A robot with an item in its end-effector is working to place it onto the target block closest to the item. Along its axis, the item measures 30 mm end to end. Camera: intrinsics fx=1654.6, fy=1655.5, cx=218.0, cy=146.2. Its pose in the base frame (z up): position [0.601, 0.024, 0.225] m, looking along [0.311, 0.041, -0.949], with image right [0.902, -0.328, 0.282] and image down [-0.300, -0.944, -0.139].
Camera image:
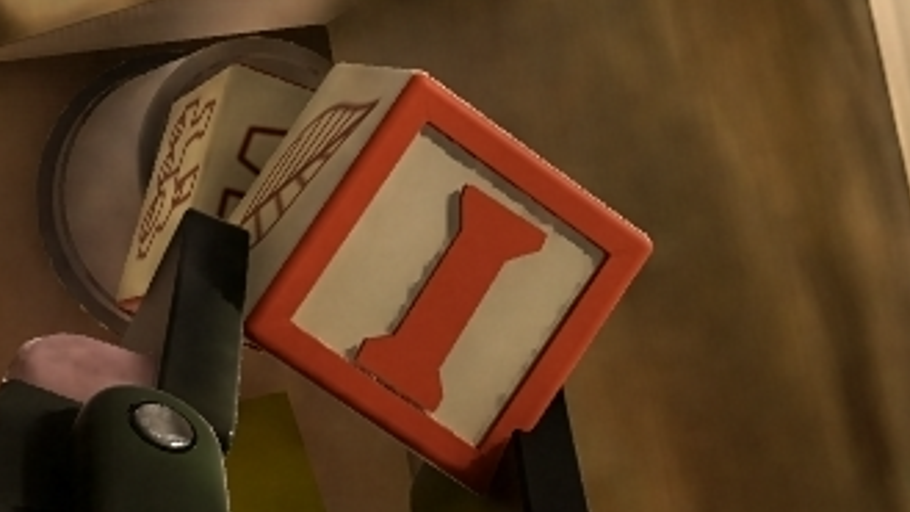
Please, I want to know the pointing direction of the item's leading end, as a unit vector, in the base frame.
[0.16, 0.17, -0.97]
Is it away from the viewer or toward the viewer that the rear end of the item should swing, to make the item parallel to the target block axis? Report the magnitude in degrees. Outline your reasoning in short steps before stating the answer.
Leading end at [366, 244]
30 mm back along its center line: [452, 288]
If it were straight, that would be at [482, 218]
The difference has a component of 43.5 px toward the viewer
At about 9.63 px/mm, that's 43.5 / 9.63 = 4.5 mm
Its rear end leans asin(4.5 / 30) = 9° that way, so its leading end points away from the viewer
Answer: 9 deg away
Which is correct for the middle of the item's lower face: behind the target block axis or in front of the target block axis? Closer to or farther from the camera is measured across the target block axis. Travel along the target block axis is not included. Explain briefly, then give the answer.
Leading end at [366, 244], target block at [314, 212]
Gap along the axis ≈ 17.9 mm
Pushed straight on, it lands at [313, 257]
Its miss has a component of 12.8 px toward the viewer
Scale that way ≈ 7.65 px/mm
Offset = 12.8 / 7.65 = 1.7 mm
Answer: In front
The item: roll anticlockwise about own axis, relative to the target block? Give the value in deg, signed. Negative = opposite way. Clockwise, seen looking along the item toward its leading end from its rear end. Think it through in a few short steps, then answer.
Across its leading end, its midline runs from [291, 355] to [441, 134]
Matched to the target block, that would run from [322, 371] to [410, 118]
So it's rolled about 16° clockwise
Answer: -16
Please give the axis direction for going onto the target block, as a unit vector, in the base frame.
[0.00, 0.00, -1.00]
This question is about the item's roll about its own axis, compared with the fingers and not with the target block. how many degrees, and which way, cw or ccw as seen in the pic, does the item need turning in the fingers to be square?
12° ccw
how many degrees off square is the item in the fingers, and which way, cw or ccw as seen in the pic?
12° cw
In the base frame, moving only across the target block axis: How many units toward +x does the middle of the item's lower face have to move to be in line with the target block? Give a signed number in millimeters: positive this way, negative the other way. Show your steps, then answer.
Move toward the bottom of the picture ≈ -5.3 mm, along [-0.08, -1.00, 0.00]
Move away from the viewer ≈ 1.7 mm, along [1.00, -0.08, 0.00]
x: -5.3 × -0.08 + 1.7 × 1.0 = 2.1 mm
Answer: 2.1
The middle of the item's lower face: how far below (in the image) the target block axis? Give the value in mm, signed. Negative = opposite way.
5.3
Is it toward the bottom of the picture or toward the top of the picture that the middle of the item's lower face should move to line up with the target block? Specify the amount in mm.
5.3 mm up
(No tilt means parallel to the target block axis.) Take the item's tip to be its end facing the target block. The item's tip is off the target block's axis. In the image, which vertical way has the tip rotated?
Up
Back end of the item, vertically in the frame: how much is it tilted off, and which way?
11°, down
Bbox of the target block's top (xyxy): [166, 57, 452, 366]
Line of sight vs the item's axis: 17 deg
